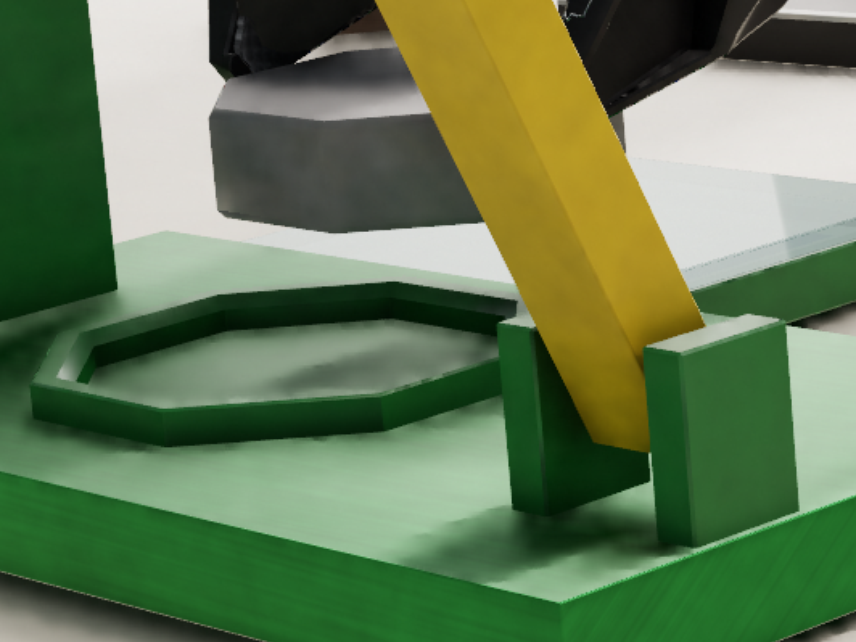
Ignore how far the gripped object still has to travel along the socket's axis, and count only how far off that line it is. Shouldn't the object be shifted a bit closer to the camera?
Yes
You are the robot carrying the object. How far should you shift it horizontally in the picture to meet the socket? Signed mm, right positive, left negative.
-16 mm
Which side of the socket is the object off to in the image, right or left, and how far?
Right, 16 mm
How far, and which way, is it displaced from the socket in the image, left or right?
16 mm right
